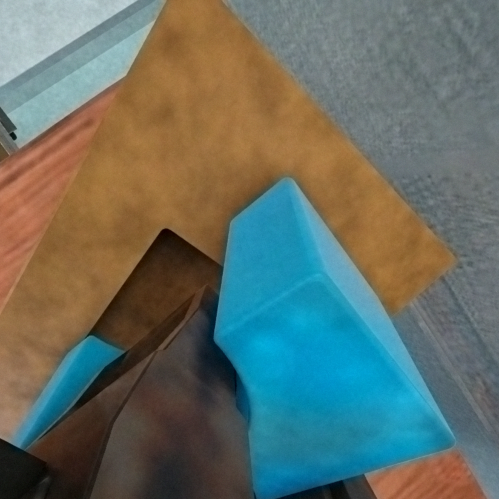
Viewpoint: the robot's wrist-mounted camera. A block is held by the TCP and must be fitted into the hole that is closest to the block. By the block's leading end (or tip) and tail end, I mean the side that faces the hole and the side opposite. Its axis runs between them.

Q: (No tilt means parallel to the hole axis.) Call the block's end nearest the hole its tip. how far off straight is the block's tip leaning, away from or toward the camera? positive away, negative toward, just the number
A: -6°
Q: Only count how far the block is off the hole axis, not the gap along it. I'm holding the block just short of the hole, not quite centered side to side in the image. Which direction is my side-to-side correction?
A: Leftward.
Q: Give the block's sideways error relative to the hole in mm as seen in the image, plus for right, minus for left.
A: +12.9 mm
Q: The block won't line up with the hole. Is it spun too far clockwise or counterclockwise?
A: It's spun 10° too far clockwise.
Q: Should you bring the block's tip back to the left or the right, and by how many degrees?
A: The left, 10°
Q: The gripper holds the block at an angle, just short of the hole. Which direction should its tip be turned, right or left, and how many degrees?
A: Left, 10 degrees
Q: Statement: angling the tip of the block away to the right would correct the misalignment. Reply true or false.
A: false
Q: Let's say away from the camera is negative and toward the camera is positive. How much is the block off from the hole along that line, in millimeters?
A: +16.4 mm
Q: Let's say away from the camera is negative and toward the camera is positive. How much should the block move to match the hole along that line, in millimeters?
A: -16.4 mm
